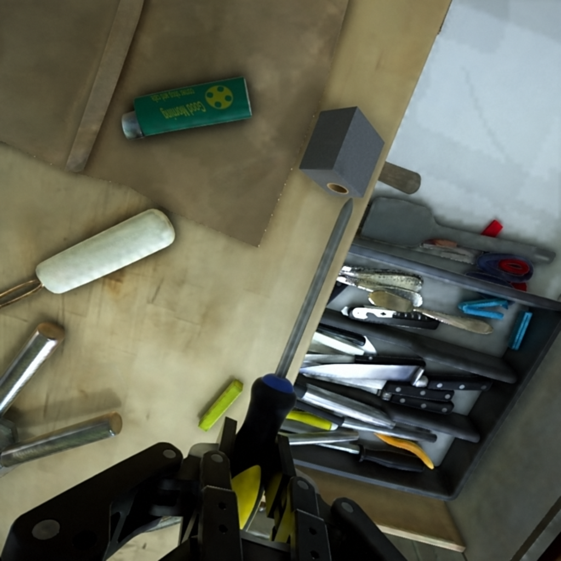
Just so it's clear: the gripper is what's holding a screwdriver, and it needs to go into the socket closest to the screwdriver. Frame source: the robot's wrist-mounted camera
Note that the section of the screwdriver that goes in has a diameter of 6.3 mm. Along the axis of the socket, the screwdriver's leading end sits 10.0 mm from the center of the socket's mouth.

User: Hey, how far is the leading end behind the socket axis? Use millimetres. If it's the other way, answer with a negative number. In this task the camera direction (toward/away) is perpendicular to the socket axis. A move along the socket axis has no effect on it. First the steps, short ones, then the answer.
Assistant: Leading end at (351,198), socket at (337,188)
Gap along the axis ≈ 10.0 mm
Pushed straight in, it lands at (358,180)
Its miss has a component of 14.6 px toward the viewer
Scale that way ≈ 0.62 px/mm
Offset = 14.6 / 0.62 = 23.5 mm
Final answer: -23.5
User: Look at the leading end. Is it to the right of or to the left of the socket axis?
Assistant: right
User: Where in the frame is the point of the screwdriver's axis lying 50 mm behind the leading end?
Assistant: (316,285)
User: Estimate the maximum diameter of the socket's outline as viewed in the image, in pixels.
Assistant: 20 px
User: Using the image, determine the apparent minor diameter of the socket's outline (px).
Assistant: 7 px
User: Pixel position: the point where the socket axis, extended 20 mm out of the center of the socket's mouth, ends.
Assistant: (325,219)
